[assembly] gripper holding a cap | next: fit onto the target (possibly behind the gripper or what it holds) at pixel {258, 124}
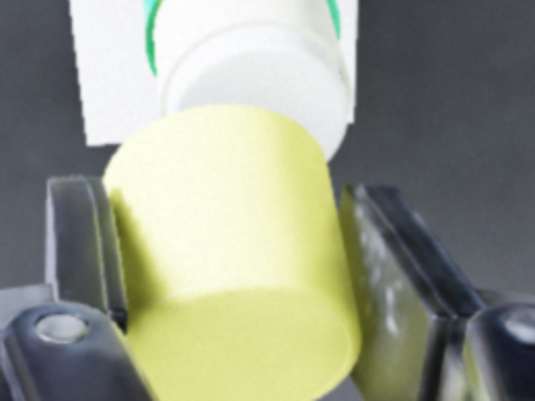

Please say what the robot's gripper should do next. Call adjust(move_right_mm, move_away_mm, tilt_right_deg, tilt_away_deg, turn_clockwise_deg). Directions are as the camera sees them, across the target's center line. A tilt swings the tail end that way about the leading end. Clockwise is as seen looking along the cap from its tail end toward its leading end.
adjust(7.2, -3.0, 0, -12, 0)
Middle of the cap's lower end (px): (214, 184)
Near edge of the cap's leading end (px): (199, 105)
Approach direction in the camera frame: [0.02, -0.62, 0.78]
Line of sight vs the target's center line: 34 deg
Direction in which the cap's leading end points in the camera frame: [-0.02, -0.77, 0.64]
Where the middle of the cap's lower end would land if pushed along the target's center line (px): (209, 150)
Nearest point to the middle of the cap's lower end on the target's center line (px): (265, 157)
